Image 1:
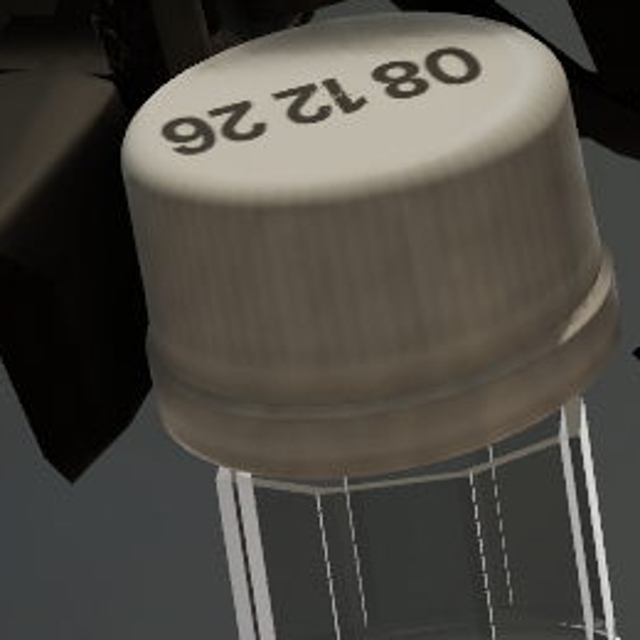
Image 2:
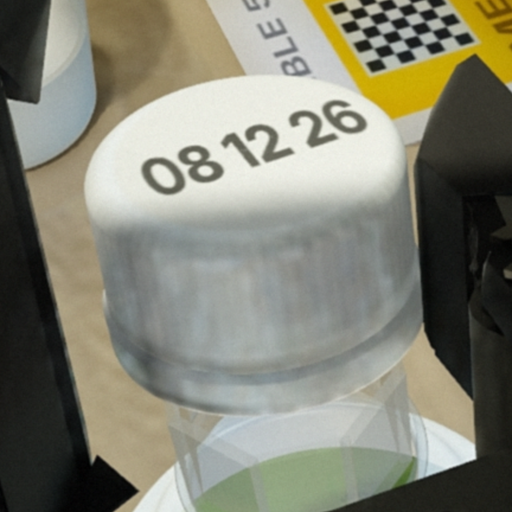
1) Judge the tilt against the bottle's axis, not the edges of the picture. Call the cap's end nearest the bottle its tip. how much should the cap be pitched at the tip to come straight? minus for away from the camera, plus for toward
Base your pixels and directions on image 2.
-11°
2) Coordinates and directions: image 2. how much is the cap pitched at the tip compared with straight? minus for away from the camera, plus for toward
+11°
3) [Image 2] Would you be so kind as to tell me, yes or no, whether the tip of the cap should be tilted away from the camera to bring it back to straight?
Yes
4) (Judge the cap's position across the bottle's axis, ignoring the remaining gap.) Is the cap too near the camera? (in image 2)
No
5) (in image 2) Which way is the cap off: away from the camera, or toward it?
away
